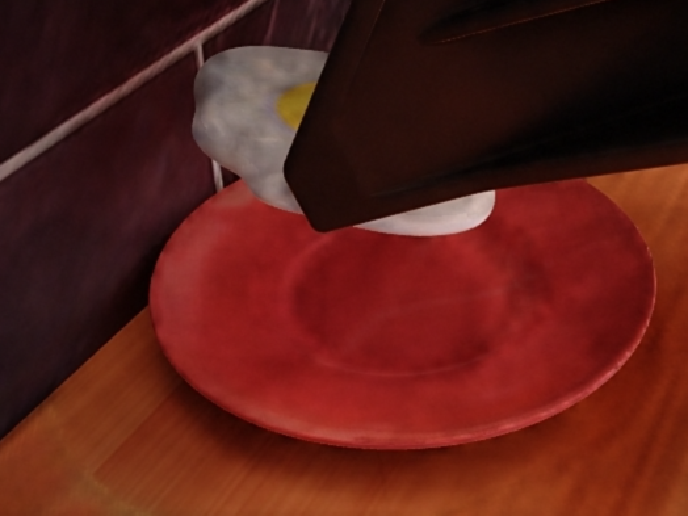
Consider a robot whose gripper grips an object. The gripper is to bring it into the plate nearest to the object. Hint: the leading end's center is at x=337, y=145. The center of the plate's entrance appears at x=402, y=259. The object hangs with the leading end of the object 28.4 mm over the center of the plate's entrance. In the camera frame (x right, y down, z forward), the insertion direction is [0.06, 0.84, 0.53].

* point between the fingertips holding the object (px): x=329, y=121
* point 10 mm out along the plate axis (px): x=400, y=215
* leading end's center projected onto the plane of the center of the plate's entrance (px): x=349, y=277
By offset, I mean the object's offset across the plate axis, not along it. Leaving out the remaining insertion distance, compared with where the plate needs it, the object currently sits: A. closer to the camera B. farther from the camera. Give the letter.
A
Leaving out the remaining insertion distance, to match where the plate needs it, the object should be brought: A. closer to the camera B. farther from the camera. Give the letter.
B
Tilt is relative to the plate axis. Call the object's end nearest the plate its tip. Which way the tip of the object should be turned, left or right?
It should be turned to the right.
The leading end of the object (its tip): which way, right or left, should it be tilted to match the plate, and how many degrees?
Right, 17°
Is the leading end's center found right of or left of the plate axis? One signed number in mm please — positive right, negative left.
-10
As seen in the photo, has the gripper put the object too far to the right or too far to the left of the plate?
It has put it too far to the left.
